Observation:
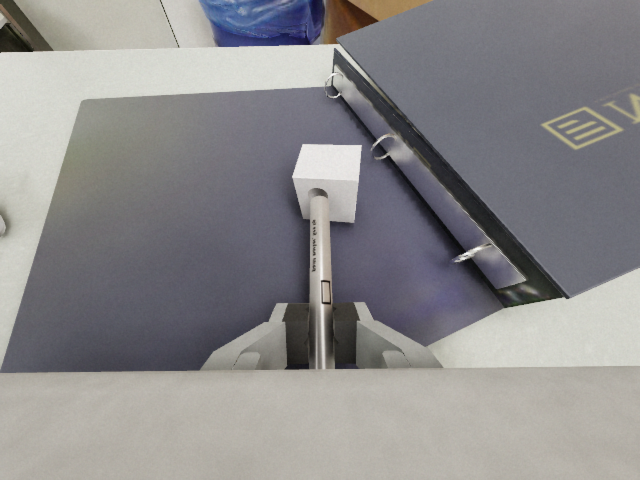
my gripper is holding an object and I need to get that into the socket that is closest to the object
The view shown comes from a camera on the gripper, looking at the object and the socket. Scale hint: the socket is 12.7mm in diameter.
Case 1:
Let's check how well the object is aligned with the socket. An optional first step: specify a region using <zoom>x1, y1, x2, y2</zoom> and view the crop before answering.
<zoom>260, 160, 370, 270</zoom>
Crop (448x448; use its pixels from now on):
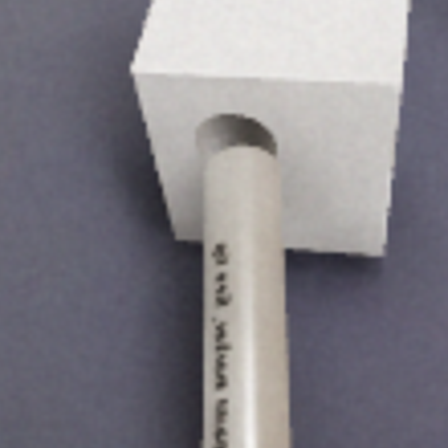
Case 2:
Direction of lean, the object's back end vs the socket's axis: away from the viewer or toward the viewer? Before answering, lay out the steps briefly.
If it were straight, the object would be seen about 49° from end-on
It's seen about 53° from end-on
Its back end leans 53 - 49 = 4° away from the viewer, so its leading end points toward the viewer
So: away
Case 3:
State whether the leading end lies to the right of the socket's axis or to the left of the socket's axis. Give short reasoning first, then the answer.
Leading end at x=242, y=165, socket at x=235, y=145
Gap along the axis ≈ 5.5 mm
Pushed straight in, it lands at x=248, y=137
Its miss has a component of 11.4 px to the right
Scale that way ≈ 6.7 px/mm
Offset = 11.4 / 6.7 = 1.7 mm
So: right
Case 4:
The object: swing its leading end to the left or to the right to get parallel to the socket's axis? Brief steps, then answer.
Leading end at x=242, y=165
30 mm back along its center line: x=245, y=355
If it were straight, that would be at x=205, y=344
The difference has a component of 41.4 px to the right
At about 7.85 px/mm, that's 41.4 / 7.85 = 5.3 mm
Its back end leans asin(5.3 / 30) = 10° that way, so its leading end points to the left
So: right
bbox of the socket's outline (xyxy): [194, 114, 277, 173]
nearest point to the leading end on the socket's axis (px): x=229, y=173
